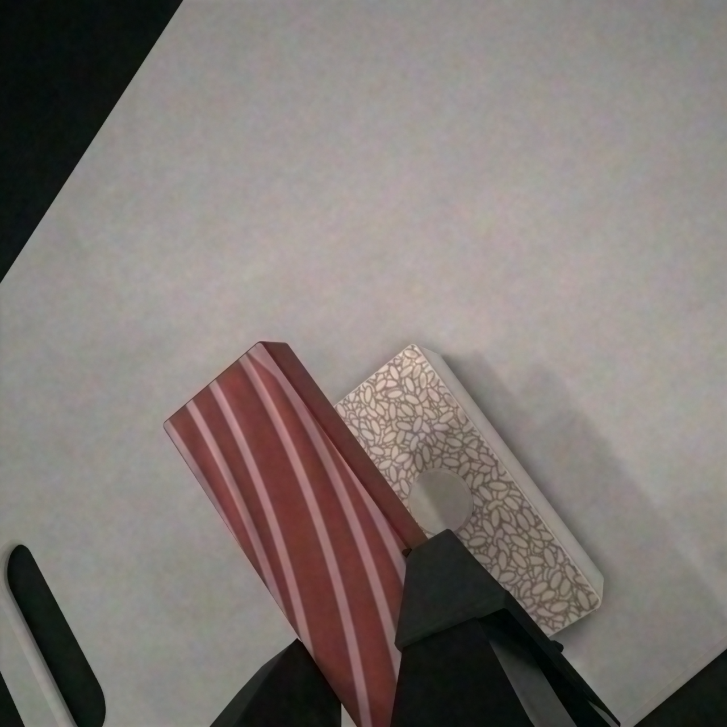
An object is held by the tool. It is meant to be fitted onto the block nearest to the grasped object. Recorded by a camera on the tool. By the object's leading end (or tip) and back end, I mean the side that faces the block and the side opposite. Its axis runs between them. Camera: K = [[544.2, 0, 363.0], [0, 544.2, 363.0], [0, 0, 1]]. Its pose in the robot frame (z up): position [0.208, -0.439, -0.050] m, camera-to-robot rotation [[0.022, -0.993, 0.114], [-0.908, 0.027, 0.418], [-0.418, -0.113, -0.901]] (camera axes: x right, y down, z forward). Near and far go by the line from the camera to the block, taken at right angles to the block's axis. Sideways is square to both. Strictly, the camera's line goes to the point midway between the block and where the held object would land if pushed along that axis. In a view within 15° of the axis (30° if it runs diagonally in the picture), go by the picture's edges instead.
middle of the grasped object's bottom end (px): (358, 553)
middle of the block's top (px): (438, 502)
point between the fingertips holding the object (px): (380, 601)
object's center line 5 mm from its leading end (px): (348, 563)
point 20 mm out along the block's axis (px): (408, 514)
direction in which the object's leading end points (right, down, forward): [0.32, -0.01, 0.95]
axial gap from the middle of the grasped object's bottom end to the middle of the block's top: 37 mm

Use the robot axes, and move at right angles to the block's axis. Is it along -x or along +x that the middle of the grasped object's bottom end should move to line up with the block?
+x

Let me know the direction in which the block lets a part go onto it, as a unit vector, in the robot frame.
[0.00, 0.00, -1.00]

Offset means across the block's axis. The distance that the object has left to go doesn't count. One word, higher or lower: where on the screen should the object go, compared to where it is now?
higher

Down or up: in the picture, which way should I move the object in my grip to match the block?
up

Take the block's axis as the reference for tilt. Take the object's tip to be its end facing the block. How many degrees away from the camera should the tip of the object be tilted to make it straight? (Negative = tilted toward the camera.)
-3°

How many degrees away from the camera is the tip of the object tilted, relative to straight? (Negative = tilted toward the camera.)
3°

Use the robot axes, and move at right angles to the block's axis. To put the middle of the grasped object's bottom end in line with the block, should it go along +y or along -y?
-y

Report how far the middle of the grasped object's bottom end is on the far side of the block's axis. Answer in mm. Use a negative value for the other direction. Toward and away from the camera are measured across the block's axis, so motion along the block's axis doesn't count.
+5

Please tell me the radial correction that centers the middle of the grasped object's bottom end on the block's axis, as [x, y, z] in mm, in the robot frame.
[4.5, -2.9, 0.0]

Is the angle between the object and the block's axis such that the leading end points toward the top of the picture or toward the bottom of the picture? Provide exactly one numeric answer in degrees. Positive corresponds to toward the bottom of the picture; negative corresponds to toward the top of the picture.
-9
